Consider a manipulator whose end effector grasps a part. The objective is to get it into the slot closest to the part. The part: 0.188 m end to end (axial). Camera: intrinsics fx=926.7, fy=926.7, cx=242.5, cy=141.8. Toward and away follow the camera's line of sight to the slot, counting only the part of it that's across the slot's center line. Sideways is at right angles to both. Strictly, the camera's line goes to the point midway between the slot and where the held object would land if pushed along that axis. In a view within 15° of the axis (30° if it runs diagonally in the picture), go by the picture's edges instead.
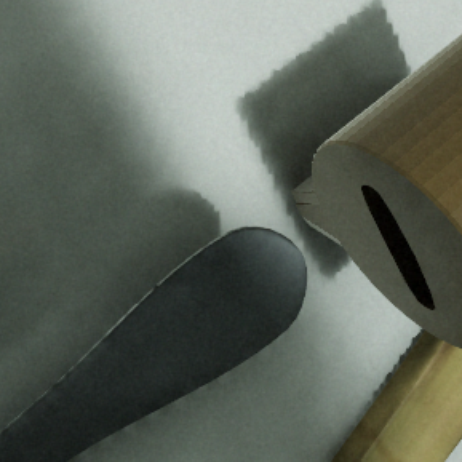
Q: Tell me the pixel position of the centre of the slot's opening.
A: (400, 249)
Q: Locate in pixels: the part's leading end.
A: (300, 252)
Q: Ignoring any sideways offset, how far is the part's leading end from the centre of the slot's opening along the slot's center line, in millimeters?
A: 13.6 mm
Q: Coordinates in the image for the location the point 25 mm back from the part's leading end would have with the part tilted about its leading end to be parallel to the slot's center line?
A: (185, 348)
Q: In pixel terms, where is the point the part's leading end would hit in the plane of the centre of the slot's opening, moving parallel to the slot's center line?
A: (357, 204)
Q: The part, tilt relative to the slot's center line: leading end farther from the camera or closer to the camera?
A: closer
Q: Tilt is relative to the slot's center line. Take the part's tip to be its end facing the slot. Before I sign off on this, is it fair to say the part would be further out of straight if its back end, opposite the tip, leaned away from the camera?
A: Yes
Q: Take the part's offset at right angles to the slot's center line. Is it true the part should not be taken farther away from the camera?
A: Yes
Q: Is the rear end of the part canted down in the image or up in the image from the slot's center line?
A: up
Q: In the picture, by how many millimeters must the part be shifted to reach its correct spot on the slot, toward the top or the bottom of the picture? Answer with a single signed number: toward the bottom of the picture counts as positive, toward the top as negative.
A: +10.5 mm
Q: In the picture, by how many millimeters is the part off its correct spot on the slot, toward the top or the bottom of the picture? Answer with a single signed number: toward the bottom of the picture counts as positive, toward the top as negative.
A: -10.5 mm
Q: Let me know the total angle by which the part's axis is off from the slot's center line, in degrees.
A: 7.2
